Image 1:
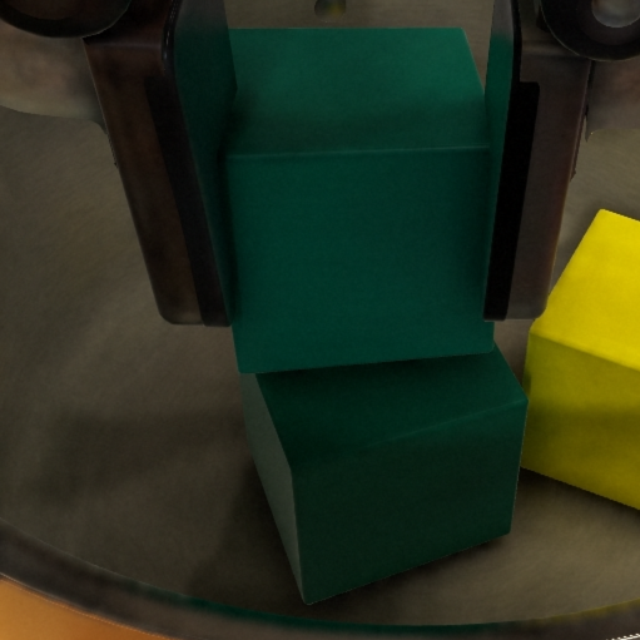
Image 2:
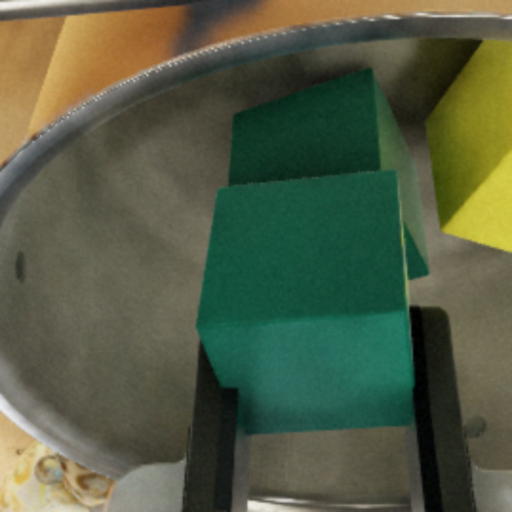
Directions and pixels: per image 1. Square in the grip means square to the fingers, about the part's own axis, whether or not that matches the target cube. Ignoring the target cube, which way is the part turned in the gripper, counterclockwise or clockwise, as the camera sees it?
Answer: It's turned counterclockwise in the gripper.
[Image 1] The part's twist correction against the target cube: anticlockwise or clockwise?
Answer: The twist correction is anticlockwise.
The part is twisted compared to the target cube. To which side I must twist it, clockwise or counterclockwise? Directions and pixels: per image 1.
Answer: Counterclockwise
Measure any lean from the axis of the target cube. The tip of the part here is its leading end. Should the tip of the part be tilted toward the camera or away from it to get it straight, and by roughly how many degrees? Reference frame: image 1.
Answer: Away from the camera, 5°
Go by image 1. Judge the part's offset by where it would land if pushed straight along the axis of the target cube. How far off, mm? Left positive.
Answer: 2 mm
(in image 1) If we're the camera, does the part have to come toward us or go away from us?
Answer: toward us
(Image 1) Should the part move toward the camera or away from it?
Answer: toward
